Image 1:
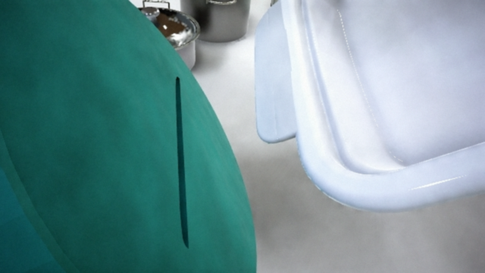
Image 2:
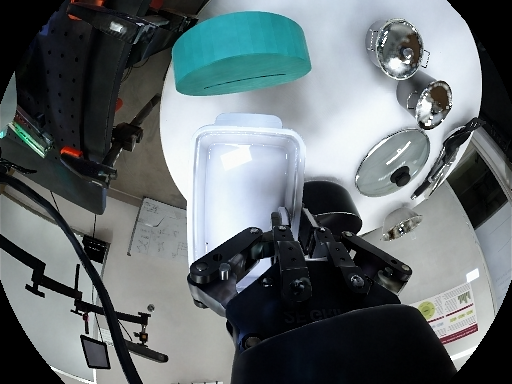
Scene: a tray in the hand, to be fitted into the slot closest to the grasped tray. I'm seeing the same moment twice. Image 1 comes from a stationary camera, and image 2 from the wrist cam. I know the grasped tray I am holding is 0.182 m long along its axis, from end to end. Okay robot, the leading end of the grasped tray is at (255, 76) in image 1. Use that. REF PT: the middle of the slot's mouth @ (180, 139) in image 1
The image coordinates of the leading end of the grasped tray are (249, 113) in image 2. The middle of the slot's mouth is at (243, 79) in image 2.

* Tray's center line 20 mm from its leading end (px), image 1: (314, 38)
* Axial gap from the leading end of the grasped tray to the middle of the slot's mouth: 33.3 mm
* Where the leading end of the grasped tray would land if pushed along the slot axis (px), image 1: (163, 123)
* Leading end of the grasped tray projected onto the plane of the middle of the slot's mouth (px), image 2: (243, 77)
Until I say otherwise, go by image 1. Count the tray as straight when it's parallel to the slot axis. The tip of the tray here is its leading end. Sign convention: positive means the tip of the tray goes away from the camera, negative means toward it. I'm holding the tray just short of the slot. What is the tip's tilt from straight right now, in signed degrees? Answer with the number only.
19
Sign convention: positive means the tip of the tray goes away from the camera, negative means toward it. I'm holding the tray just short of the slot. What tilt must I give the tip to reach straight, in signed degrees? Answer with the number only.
-19
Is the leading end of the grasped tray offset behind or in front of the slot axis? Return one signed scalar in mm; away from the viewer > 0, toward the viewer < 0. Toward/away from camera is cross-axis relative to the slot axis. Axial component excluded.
-5.8
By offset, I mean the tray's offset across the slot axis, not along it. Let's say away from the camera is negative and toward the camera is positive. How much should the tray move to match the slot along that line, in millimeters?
-5.8 mm
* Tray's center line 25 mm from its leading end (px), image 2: (246, 141)
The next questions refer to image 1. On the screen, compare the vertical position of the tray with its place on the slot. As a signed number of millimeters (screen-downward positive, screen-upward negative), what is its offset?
-7.3 mm
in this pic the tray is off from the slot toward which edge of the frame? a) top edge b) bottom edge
a
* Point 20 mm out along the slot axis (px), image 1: (230, 114)
